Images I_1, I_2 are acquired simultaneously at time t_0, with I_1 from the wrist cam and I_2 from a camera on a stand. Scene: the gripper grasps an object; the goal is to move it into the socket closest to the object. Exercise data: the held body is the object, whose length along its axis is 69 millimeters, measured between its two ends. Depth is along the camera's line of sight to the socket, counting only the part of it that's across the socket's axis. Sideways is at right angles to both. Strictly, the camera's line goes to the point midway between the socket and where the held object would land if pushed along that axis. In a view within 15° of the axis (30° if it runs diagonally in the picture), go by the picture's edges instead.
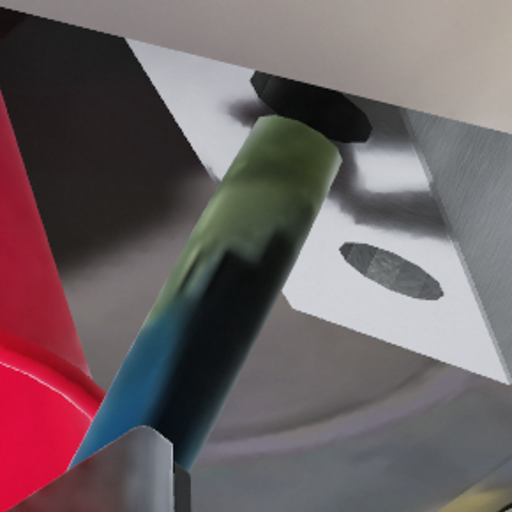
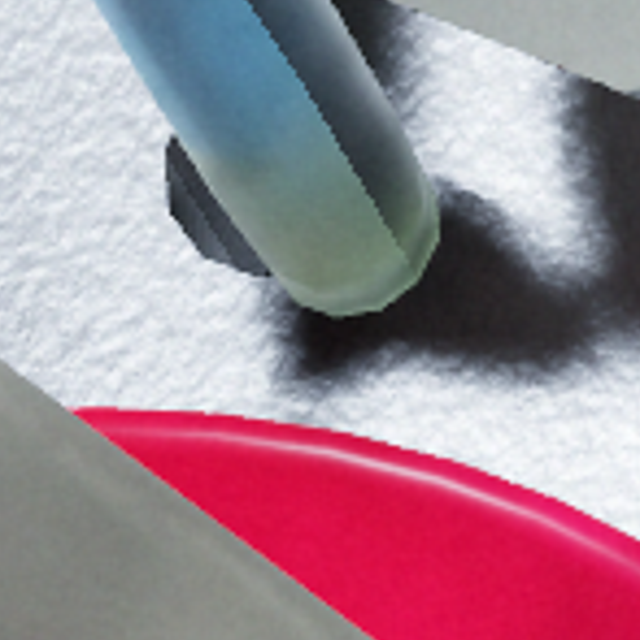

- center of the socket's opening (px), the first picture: (311, 106)
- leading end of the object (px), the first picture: (298, 142)
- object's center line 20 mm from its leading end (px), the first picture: (210, 311)
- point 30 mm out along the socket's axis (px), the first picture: (171, 377)
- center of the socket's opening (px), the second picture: (281, 162)
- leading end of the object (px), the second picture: (354, 233)
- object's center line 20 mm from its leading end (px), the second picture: (275, 106)
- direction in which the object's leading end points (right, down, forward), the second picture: [0.21, 0.35, 0.91]
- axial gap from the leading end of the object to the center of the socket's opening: 1 mm
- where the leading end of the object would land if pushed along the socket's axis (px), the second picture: (359, 241)
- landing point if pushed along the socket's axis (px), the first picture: (304, 130)
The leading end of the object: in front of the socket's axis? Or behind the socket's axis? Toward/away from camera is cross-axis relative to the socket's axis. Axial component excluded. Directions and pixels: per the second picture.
in front
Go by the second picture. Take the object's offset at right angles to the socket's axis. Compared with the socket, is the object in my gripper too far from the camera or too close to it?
It's too close to the camera.
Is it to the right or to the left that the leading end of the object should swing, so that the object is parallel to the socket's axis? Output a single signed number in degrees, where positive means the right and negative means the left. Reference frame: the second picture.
-0.7
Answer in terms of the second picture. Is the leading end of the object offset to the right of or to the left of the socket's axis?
right
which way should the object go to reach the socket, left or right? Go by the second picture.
left
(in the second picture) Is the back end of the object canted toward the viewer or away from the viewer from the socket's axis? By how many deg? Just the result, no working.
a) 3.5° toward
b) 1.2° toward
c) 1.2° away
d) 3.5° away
d
